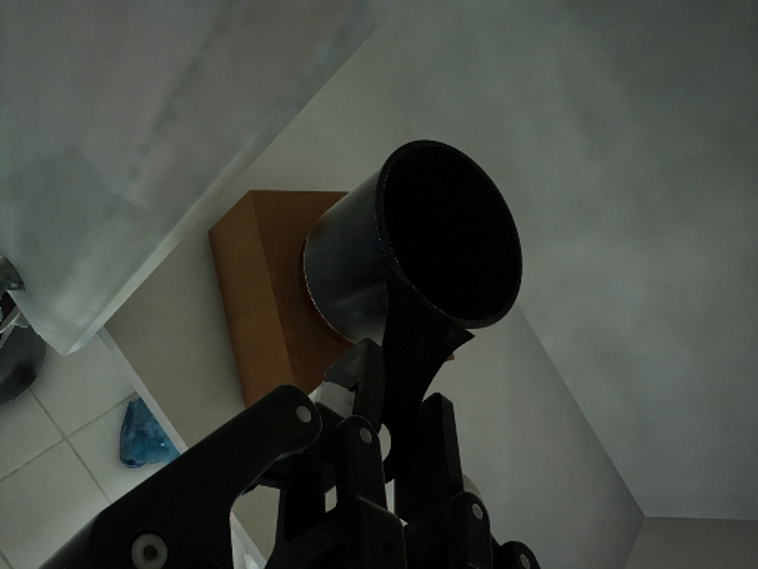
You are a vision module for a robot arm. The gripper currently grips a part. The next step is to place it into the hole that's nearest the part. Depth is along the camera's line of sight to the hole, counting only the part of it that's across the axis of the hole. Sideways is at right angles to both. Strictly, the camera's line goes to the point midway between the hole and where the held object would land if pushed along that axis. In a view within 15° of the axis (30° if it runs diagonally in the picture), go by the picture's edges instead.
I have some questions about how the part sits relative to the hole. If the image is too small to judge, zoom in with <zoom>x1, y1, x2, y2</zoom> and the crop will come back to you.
<zoom>160, 150, 480, 470</zoom>
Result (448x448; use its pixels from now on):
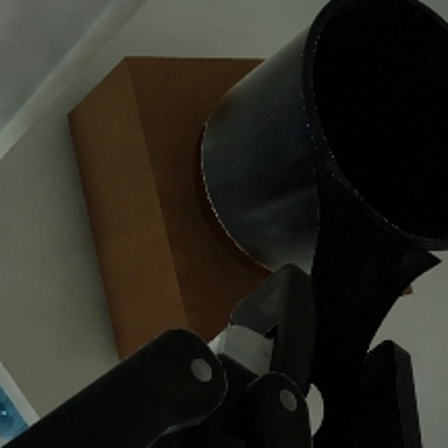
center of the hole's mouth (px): x=280, y=185
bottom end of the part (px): x=290, y=176
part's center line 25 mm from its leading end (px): x=336, y=153
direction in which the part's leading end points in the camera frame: [-0.59, 0.28, 0.75]
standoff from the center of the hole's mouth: 2.54 cm
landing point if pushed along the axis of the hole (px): x=249, y=197
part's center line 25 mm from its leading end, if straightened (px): x=336, y=153
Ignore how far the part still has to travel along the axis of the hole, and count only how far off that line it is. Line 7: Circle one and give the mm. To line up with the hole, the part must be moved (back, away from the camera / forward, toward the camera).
Back, away from the camera, 15.7 mm
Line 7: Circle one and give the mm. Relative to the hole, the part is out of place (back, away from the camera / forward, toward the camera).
Forward, toward the camera, 15.7 mm
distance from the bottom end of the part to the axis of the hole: 1.57 cm
